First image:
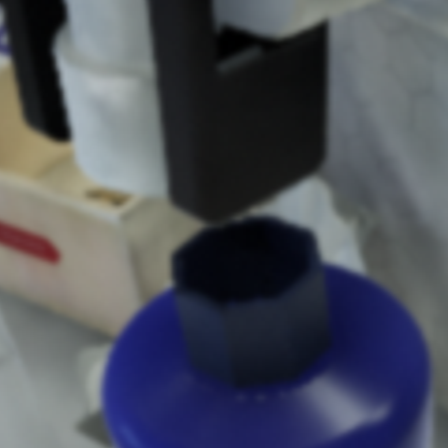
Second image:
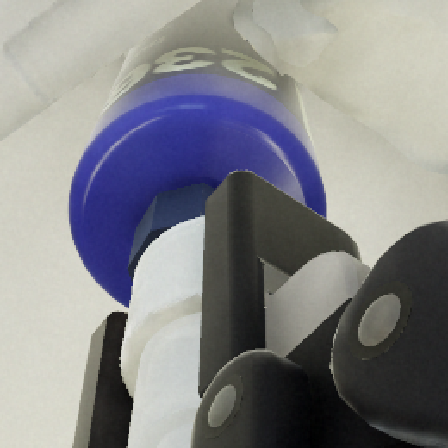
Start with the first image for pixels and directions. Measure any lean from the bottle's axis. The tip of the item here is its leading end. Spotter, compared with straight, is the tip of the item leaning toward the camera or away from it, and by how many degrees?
Away from the camera, 2°
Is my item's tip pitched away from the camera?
Yes.
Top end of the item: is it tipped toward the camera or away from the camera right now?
toward
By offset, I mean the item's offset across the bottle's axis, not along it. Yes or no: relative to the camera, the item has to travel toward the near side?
Yes
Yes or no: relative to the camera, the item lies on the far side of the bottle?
Yes
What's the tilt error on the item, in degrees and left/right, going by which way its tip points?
4° left
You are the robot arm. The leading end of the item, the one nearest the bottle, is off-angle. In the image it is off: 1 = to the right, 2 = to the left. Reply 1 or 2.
2
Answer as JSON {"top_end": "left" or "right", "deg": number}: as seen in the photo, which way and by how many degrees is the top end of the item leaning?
{"top_end": "right", "deg": 4}
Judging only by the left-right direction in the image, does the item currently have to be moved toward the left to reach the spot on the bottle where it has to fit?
No
